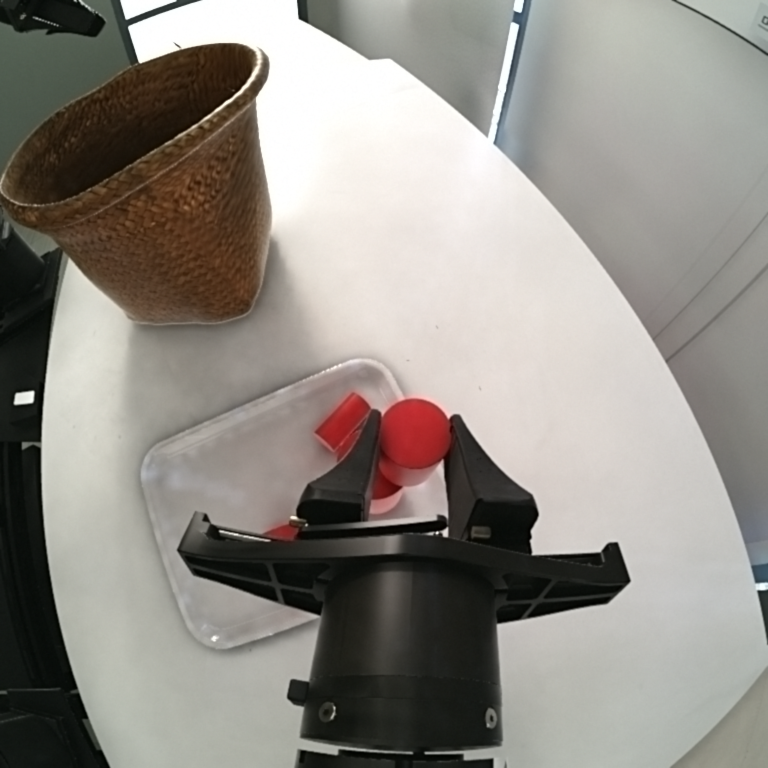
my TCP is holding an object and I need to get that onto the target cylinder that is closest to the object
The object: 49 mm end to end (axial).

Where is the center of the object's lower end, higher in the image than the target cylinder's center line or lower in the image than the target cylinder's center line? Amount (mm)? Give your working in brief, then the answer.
Lower end at (407, 457), target cylinder at (374, 462)
Gap along the axis ≈ 4.5 mm
Pushed straight on, it lands at (407, 459)
Its miss has a component of 3.1 px up in the image
Scale that way ≈ 1.62 px/mm
Offset = 3.1 / 1.62 = 1.9 mm
=> 1.9 mm higher

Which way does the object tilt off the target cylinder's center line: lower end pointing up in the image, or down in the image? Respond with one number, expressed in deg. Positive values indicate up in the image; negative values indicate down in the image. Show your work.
Lower end at (407, 457)
30 mm back along its center line: (412, 443)
If it were straight, that would be at (412, 443)
The difference has a component of 0.2 px down in the image
At about 1.87 px/mm, that's 0.2 / 1.87 = 0.1 mm
Its upper end leans asin(0.1 / 30) = 0° that way
=> 0

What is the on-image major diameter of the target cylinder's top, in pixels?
76

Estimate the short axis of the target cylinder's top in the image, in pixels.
72

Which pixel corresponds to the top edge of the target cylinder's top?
(374, 426)

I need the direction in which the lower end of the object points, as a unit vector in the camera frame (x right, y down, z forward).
[-0.02, 0.42, 0.91]

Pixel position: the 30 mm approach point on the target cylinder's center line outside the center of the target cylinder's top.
(373, 449)

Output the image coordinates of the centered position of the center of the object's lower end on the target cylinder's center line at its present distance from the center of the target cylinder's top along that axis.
(374, 460)

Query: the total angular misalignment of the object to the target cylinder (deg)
0
